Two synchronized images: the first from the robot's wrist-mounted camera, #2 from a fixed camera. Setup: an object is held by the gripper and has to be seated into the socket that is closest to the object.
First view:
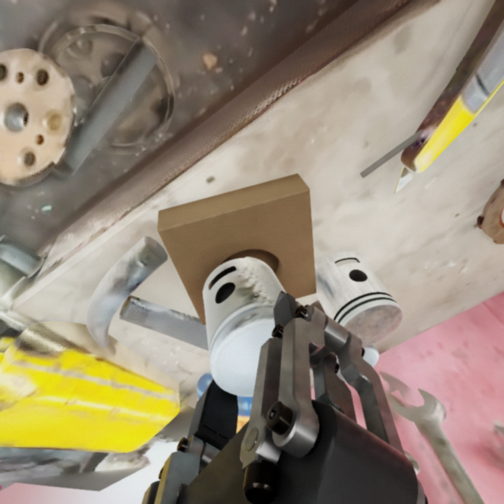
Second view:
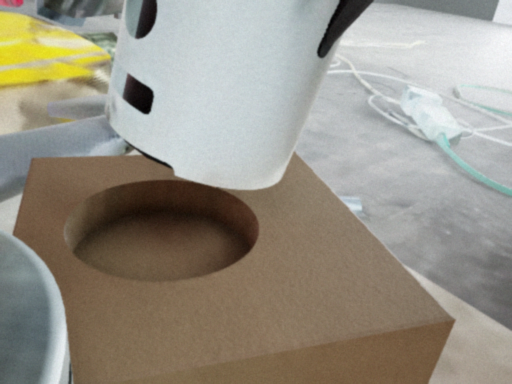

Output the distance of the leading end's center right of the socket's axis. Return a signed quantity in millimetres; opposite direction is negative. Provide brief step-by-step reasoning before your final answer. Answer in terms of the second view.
Leading end at (198, 143), socket at (166, 221)
Gap along the axis ≈ 22.1 mm
Pushed straight in, it lands at (195, 204)
Its miss has a component of 28.5 px right
Scale that way ≈ 3.14 px/mm
Offset = 28.5 / 3.14 = 9.1 mm
Final answer: 9.1
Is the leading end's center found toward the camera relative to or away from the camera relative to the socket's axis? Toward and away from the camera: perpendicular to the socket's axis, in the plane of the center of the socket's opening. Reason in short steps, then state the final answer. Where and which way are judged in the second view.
The second view: leading end at (198, 143), socket at (166, 221)
The first view: leading end at (241, 290), socket at (249, 277)
Let g be the gap along the axis, d the offset away from the second view's camera, and s the offset to the right in the second view
s ≈ 9.1 mm
In the second view it looks 24.3 mm out along the axis: 0.84 g + 0.54 d - 0.02 s = 24.3
In the first view it looks -8.9 mm across the axis (right is positive): -0.98 d + 0.21 s = -8.9
Solving: g = 22.1 mm, d = 11.0 mm
Final answer: away
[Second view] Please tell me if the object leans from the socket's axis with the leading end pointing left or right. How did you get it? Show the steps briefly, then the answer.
Leading end at (198, 143)
30 mm back along its center line: (225, 49)
If it were straight, that would be at (204, 44)
The difference has a component of 21.7 px right
At about 3.58 px/mm, that's 21.7 / 3.58 = 6.1 mm
Its back end leans asin(6.1 / 30) = 12° that way, so its leading end points left
Final answer: left
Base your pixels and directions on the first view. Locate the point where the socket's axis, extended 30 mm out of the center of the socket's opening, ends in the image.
(257, 304)
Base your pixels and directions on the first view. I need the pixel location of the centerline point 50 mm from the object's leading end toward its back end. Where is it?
(256, 337)
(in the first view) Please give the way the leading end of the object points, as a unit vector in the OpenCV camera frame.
[-0.21, -0.44, 0.87]
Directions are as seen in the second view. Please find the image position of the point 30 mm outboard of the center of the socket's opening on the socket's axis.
(168, 130)
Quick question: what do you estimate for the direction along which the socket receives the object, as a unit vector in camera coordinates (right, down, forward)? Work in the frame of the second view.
[-0.11, 0.88, 0.47]
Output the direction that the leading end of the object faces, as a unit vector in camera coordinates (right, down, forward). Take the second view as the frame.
[-0.31, 0.84, 0.44]
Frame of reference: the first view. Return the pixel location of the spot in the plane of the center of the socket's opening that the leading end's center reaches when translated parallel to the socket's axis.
(236, 270)
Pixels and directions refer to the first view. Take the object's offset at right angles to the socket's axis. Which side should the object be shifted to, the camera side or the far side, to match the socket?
The far side, 10.9 mm.
